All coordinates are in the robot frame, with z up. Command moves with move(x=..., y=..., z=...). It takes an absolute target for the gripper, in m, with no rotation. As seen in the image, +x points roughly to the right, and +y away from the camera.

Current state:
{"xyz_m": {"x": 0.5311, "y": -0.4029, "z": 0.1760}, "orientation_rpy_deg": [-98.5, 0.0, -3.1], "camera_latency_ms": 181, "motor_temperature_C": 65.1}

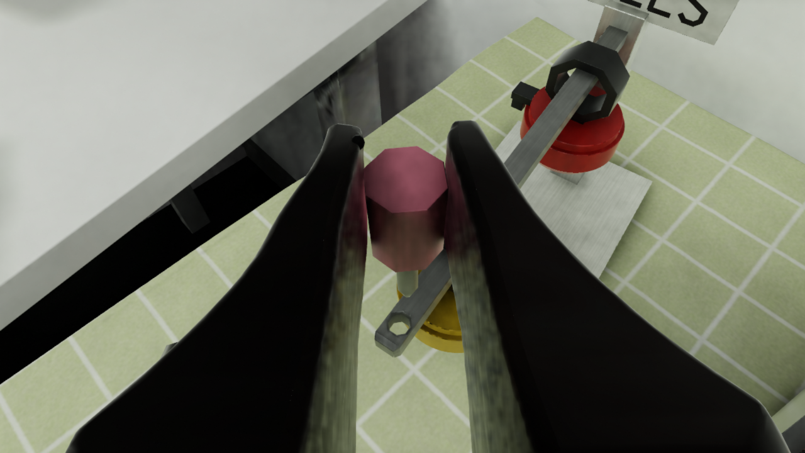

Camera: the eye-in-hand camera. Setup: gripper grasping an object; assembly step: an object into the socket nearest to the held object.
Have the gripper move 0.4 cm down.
move(x=0.5311, y=-0.4029, z=0.1720)
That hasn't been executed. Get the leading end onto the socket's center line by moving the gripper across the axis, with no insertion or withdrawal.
move(x=0.5286, y=-0.3994, z=0.1760)
